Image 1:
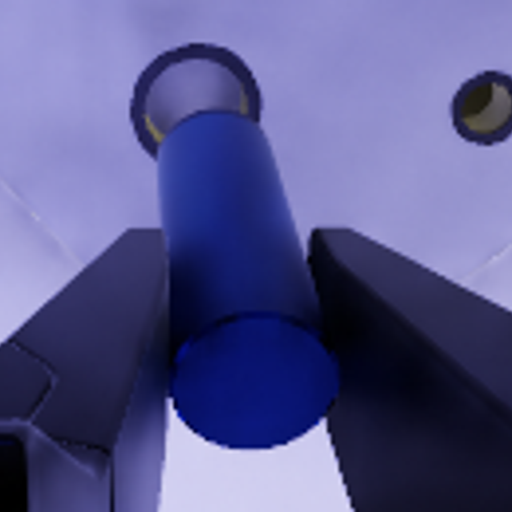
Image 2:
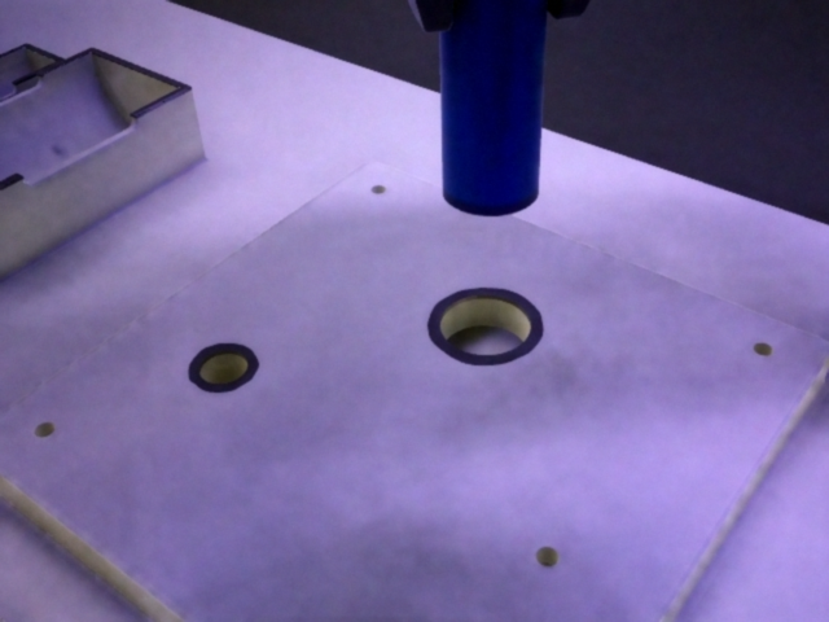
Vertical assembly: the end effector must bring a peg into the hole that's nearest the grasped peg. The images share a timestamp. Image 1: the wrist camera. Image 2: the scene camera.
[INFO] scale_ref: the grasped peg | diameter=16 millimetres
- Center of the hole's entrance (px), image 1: [196, 109]
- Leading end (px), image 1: [214, 160]
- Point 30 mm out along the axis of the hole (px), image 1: [213, 171]
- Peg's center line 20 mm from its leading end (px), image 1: [227, 231]
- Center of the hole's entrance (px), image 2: [485, 324]
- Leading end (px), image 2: [490, 194]
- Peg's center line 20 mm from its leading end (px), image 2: [491, 79]
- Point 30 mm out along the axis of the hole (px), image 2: [488, 190]
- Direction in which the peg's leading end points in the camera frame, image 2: [0.03, 0.82, 0.58]
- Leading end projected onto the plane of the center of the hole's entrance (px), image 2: [487, 329]
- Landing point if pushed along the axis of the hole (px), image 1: [196, 99]
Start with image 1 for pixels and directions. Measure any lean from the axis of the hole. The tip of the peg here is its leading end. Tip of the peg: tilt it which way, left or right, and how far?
2.5° to the left
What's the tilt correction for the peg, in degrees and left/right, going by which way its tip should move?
2.5° left
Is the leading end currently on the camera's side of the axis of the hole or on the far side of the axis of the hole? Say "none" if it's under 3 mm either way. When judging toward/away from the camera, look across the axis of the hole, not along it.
none
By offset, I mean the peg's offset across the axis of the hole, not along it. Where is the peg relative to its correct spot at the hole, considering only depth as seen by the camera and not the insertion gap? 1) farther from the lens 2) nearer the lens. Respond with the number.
2
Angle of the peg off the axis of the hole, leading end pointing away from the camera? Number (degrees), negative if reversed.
-5.0
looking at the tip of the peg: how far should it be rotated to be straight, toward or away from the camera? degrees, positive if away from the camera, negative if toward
+5.0°
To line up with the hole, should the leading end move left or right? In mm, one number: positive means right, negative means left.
-1
